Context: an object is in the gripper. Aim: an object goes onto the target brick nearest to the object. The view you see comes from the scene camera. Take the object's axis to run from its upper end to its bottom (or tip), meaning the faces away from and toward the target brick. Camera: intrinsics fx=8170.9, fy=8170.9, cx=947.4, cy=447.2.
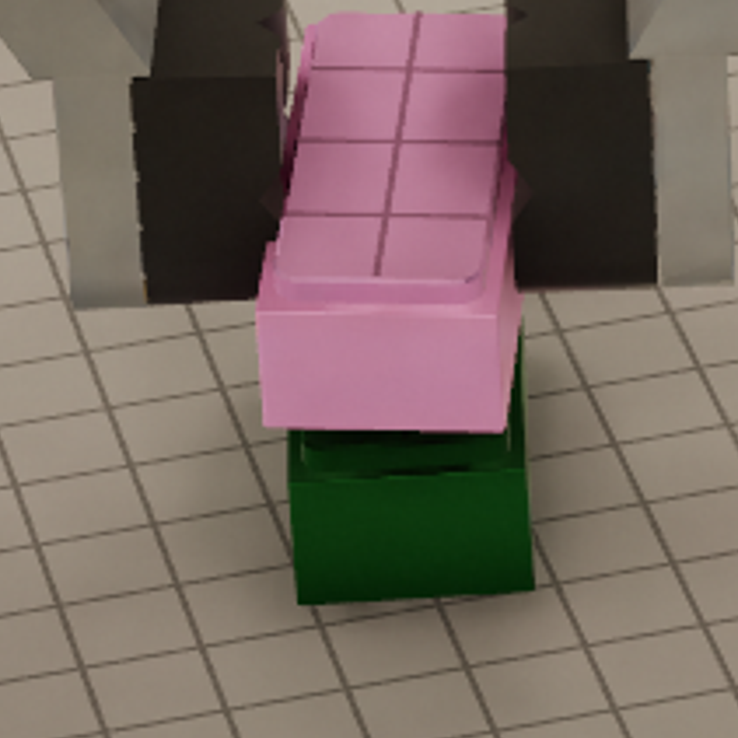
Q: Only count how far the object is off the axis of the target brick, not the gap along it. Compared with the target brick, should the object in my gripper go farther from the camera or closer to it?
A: It should go farther from the camera.
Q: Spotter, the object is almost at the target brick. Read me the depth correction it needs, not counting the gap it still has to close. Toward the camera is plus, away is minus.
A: -2.8 mm
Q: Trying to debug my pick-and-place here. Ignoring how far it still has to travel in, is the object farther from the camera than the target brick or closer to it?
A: Closer
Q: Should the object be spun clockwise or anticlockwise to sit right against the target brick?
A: anticlockwise
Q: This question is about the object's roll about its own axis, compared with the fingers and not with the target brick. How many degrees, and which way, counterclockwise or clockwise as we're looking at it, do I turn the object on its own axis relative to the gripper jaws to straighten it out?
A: 5 degrees counterclockwise
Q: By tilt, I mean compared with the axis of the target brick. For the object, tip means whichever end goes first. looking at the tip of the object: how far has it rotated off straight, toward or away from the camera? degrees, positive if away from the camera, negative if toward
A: +7°
